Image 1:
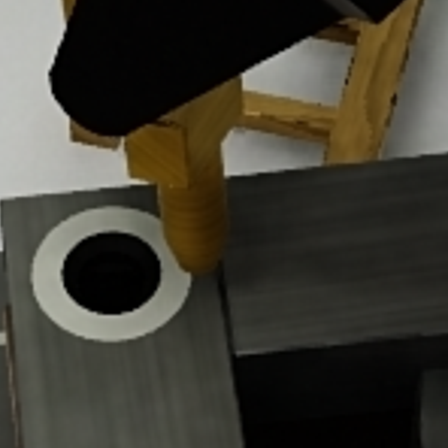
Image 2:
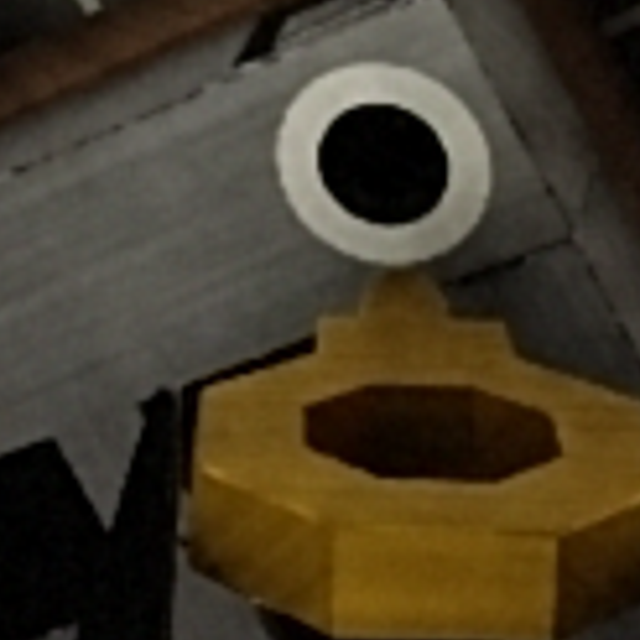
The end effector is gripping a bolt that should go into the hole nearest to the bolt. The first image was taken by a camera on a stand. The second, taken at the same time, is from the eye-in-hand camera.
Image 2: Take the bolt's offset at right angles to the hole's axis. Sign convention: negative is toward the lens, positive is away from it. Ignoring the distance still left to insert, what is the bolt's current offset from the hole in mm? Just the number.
6.9
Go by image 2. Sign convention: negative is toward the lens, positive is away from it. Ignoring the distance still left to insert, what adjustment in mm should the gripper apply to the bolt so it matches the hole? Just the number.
-6.9
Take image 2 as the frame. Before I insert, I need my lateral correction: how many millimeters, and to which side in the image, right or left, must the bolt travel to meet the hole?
4.5 mm, left
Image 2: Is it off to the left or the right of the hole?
right
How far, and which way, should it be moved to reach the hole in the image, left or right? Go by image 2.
4.5 mm left
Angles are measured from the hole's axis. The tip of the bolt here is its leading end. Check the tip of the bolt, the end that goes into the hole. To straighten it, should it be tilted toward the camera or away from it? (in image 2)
Toward the camera
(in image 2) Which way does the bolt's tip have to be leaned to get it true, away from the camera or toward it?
Toward
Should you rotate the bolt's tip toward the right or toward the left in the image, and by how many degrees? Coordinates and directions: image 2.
Toward the right, 9°
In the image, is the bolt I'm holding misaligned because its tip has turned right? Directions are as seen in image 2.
No
